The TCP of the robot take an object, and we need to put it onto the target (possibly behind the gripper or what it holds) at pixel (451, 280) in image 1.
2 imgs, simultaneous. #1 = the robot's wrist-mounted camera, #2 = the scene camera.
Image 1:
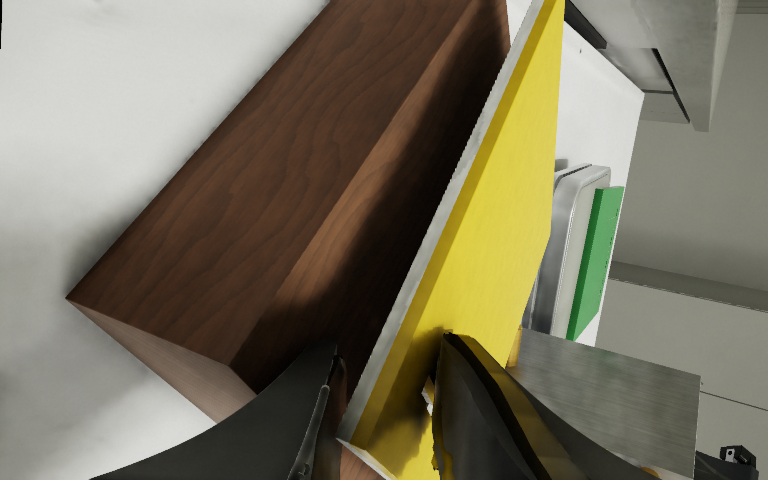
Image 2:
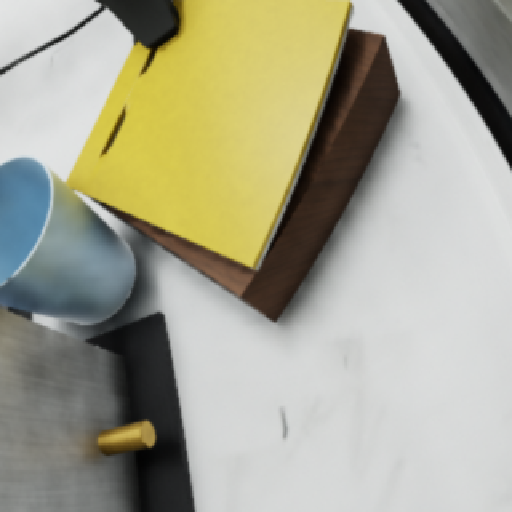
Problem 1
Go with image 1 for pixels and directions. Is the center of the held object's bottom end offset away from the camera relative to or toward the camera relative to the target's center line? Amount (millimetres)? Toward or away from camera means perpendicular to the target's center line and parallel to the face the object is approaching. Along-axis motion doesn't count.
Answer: 1.2 mm away
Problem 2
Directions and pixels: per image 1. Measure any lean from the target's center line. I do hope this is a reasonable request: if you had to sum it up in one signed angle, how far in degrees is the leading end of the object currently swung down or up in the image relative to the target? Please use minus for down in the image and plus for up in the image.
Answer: +2°
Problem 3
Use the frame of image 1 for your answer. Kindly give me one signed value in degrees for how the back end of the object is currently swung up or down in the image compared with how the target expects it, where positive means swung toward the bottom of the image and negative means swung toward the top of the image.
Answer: +2°
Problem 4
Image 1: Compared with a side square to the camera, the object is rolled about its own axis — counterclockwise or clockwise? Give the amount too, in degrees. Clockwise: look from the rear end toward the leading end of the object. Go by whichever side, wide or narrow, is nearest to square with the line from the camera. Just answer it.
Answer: 24° clockwise
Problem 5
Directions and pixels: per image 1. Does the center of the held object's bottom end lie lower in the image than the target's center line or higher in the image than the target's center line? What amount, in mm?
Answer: 0.3 mm lower
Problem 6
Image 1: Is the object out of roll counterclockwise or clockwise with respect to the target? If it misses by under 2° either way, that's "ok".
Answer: Counterclockwise
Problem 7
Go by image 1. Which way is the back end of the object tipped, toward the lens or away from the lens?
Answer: Away from the lens
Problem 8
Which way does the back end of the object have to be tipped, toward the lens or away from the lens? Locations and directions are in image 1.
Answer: Toward the lens
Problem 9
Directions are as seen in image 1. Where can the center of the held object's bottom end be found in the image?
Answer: (480, 288)
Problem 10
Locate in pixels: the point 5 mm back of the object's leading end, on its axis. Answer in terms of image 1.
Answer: (496, 293)
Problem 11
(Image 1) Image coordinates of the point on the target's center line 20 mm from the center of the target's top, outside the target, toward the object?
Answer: (516, 296)
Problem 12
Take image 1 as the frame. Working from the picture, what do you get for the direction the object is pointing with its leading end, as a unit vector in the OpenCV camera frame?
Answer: [-0.89, -0.24, 0.38]
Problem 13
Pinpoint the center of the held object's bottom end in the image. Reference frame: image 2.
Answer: (202, 106)
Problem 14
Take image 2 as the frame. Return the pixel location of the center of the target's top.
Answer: (211, 114)
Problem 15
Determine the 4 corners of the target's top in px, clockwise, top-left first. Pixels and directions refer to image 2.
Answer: (186, 6), (385, 34), (240, 297), (65, 181)
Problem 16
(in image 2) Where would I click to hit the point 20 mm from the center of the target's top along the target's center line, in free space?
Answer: (192, 90)
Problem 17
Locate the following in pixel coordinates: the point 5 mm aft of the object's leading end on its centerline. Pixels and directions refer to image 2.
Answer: (197, 101)
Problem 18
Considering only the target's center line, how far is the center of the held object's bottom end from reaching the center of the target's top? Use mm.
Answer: 8.9 mm
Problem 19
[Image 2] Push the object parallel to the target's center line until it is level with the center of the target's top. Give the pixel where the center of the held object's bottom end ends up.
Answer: (211, 117)
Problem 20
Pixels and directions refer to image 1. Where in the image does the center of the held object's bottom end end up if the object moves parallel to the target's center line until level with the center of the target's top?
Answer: (452, 281)
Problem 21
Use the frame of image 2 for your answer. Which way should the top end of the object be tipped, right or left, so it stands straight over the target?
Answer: It should be tipped right.
